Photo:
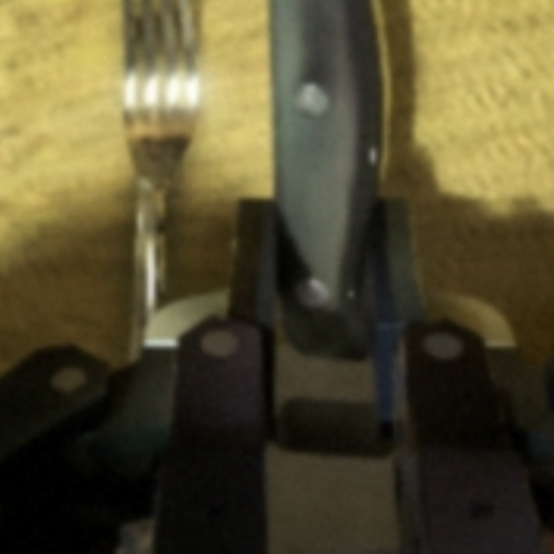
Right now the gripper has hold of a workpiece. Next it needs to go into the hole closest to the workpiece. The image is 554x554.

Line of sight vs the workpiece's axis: 49°
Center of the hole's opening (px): (336, 427)
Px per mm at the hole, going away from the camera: 3.6
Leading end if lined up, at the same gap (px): (332, 323)
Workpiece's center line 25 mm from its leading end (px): (336, 238)
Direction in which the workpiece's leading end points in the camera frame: [0.01, 0.92, 0.39]
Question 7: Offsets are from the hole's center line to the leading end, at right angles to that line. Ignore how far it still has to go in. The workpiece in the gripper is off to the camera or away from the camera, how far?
To the camera, 7 mm.
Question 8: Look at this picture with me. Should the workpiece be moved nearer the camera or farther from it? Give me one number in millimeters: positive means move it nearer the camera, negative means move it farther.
-7 mm
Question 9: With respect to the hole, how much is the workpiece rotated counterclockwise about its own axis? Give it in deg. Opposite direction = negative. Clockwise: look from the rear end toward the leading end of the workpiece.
-2
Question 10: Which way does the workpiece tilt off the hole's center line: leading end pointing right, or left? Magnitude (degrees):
1° left
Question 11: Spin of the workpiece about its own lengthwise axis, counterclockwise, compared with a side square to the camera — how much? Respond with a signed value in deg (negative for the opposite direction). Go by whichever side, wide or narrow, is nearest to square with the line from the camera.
-9
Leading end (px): (337, 346)
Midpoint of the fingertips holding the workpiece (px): (323, 243)
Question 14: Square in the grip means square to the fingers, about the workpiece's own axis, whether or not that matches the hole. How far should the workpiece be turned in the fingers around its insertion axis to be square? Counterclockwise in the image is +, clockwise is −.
11°
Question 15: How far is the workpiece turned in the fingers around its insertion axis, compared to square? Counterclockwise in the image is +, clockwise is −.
-11°
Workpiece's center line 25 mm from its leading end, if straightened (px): (333, 237)
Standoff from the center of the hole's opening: 27 mm
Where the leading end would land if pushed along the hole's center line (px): (340, 452)
